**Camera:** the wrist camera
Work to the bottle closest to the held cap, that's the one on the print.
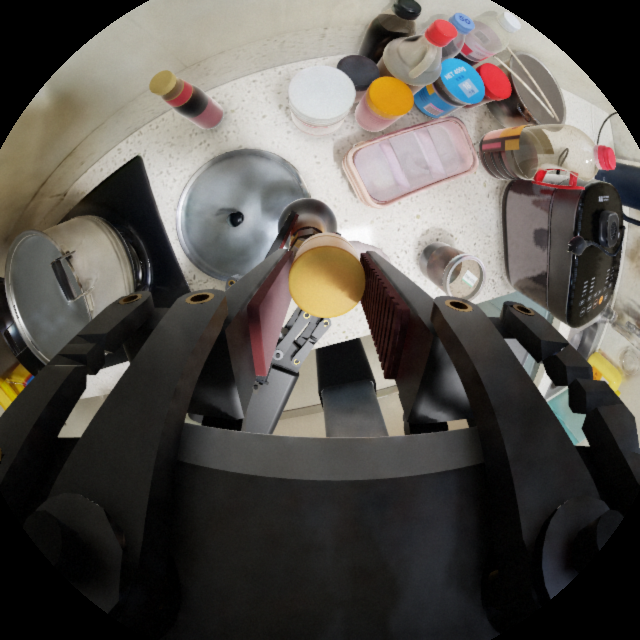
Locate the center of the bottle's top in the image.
(308, 253)
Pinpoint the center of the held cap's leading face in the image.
(326, 261)
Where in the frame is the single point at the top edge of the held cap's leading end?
(326, 232)
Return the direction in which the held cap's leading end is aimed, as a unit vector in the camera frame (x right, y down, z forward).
[0.02, -0.51, 0.86]
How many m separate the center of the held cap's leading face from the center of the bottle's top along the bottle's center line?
Can't tell exactly from nearly end-on: roughly 0.033 to 0.052 m. A side view would help.
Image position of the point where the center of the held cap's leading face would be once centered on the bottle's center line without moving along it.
(310, 269)
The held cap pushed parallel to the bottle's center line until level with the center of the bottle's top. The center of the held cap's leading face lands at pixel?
(321, 247)
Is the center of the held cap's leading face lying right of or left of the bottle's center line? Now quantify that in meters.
right, 0.009 m
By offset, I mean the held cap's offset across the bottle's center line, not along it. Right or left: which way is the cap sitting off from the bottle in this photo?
right
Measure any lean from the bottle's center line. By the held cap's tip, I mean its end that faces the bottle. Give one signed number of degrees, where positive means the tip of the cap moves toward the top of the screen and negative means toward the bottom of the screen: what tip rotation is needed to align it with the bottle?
-3
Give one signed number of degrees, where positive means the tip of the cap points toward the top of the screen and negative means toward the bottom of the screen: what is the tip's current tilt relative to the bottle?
3
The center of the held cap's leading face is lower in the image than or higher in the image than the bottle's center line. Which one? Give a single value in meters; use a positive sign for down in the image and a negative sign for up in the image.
-0.004
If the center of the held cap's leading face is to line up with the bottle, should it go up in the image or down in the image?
down
